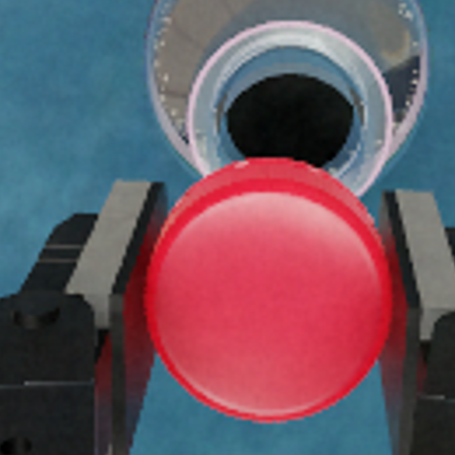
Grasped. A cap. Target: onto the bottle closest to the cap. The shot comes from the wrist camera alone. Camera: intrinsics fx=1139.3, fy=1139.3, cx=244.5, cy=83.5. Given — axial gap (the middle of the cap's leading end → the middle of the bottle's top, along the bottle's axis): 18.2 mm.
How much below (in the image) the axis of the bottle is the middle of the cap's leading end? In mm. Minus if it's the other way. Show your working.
Leading end at (269, 271), bottle at (291, 146)
Gap along the axis ≈ 18.2 mm
Pushed straight on, it lands at (270, 231)
Its miss has a component of 85.6 px toward the bottom of the picture
Scale that way ≈ 6.57 px/mm
Offset = 85.6 / 6.57 = 13.0 mm
So: +13.0

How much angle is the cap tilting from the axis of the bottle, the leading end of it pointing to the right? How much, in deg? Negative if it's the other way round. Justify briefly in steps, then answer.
Leading end at (269, 271)
10 mm back along its center line: (268, 290)
If it were straight, that would be at (268, 298)
The difference has a component of 0.2 px to the right
At about 8.05 px/mm, that's 0.2 / 8.05 = 0.0 mm
Its rear end leans asin(0.0 / 10) = 0° that way
So: 0

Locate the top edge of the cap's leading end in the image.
(269, 157)

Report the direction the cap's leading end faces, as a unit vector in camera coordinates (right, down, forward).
[0.03, -0.06, 1.00]

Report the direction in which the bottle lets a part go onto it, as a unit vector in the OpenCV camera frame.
[0.03, -0.17, 0.99]

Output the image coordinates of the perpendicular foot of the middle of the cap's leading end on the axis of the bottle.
(292, 176)
